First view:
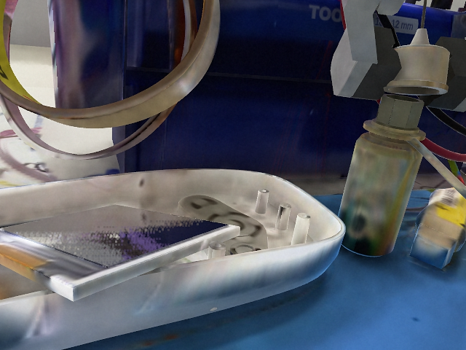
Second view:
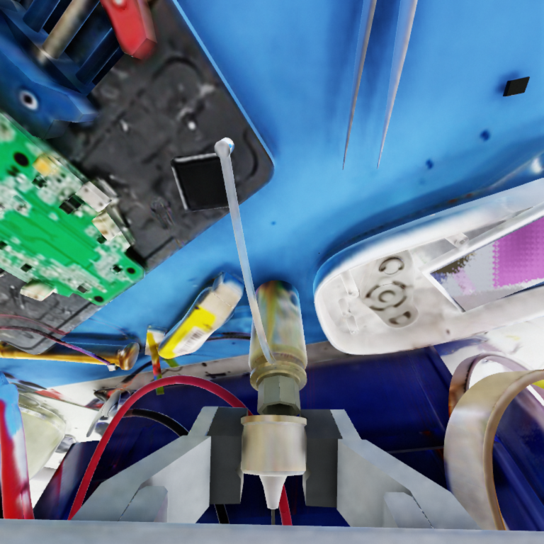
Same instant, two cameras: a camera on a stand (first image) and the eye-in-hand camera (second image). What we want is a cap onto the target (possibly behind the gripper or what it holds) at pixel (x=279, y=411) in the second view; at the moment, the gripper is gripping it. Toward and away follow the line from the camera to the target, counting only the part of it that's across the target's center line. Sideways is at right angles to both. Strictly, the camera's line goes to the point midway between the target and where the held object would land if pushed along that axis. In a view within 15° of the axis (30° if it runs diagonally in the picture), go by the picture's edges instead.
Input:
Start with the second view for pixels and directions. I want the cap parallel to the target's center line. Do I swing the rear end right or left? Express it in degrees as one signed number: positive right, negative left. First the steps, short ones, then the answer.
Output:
Leading end at (273, 419)
20 mm back along its center line: (272, 512)
If it were straight, that would be at (274, 511)
The difference has a component of 1.7 px left
At about 4.13 px/mm, that's 1.7 / 4.13 = 0.4 mm
Its rear end leans asin(0.4 / 20) = 1° that way, so its leading end points right
Answer: 1
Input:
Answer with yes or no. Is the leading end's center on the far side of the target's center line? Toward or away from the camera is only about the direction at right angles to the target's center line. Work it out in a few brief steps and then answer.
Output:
The second view: leading end at (273, 419), target at (279, 411)
The first view: leading end at (413, 90), target at (402, 98)
Let g be the gap along the axis, d the offset away from the second view's camera, and s the offset to the right in the second view
s ≈ -1.7 mm
In the second view it looks 1.9 mm out along the axis: 0.91 g + 0.41 d = 1.9
In the first view it looks 2.5 mm across the axis (right is positive): -0.5 d - 0.87 s = 2.5
Solving: g = 3.0 mm, d = -2.0 mm
Answer: No
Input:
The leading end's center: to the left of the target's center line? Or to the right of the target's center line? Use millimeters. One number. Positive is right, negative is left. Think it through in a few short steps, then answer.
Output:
Leading end at (273, 419), target at (279, 411)
Gap along the axis ≈ 3.0 mm
Pushed straight on, it lands at (273, 408)
Its miss has a component of 5.4 px left
Scale that way ≈ 3.18 px/mm
Offset = 5.4 / 3.18 = 1.7 mm
Answer: -1.7
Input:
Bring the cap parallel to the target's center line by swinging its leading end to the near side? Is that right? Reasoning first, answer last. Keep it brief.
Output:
If it were straight, the cap would be seen about 67° from end-on
It's seen about 84° from end-on
Its rear end leans 84 - 67 = 17° to the far side, so its leading end points to the near side
Answer: No
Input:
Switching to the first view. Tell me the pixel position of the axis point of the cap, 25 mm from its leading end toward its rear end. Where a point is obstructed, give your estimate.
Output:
(424, 10)
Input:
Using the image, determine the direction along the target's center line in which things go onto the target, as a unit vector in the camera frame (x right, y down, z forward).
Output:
[-0.12, 0.92, 0.37]
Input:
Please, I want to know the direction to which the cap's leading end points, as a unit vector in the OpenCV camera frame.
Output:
[-0.10, 0.99, 0.09]
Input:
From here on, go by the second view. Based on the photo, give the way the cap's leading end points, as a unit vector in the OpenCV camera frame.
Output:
[0.02, -0.79, 0.61]
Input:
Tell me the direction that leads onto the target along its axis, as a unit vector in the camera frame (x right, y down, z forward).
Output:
[0.00, -0.59, 0.81]
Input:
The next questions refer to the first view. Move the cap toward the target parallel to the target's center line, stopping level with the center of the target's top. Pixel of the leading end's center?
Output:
(410, 99)
